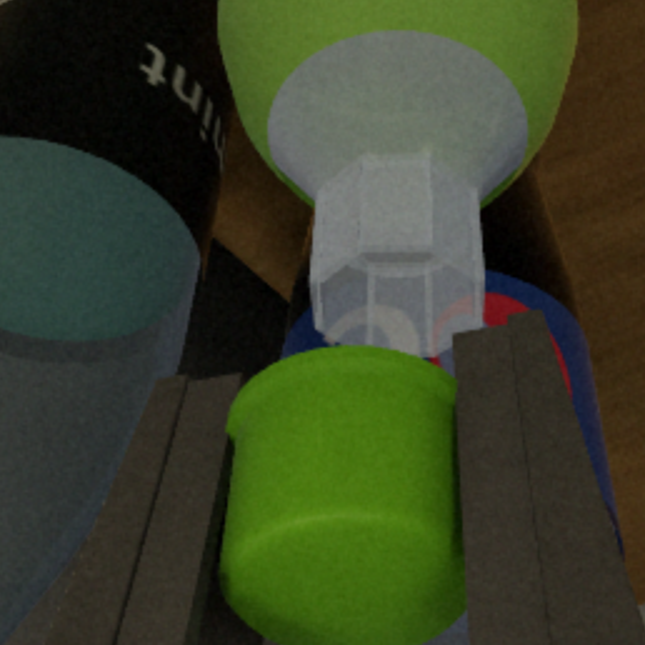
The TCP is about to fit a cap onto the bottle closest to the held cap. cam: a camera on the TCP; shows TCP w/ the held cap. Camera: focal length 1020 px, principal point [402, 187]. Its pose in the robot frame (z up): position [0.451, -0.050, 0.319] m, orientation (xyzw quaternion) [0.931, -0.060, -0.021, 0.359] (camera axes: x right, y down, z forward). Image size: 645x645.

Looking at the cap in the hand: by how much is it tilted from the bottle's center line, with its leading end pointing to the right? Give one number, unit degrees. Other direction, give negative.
-1
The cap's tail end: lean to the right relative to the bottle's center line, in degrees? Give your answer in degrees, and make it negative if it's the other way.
1
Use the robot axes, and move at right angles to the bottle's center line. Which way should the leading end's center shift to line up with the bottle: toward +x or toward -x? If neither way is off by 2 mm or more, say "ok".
+x
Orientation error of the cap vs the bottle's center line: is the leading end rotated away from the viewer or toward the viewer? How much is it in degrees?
Away, 5°
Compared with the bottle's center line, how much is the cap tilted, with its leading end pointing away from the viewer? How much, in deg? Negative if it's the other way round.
5
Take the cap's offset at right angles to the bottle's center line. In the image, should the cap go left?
No
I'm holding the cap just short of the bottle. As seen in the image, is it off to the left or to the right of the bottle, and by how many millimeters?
To the left, 5.7 mm
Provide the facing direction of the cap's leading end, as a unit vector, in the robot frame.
[-0.03, -0.08, -1.00]
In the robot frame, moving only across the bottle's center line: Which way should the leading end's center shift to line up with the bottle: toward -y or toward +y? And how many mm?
-y, 0.6 mm
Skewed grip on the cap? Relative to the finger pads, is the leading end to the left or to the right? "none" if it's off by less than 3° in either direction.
none
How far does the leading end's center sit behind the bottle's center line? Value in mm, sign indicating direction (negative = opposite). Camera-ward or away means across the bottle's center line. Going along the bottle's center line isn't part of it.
0.3
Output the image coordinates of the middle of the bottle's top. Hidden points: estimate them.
[397, 305]
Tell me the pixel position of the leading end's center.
[354, 434]
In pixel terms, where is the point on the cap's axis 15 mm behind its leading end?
[352, 535]
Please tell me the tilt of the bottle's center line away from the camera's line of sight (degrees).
49°
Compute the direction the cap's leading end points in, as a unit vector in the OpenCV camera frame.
[-0.02, -0.60, 0.80]
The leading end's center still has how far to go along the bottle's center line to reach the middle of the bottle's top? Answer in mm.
22.0 mm
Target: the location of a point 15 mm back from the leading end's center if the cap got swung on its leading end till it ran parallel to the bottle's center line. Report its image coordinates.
[350, 541]
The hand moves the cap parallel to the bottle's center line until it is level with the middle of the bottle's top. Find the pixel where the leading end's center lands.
[358, 306]
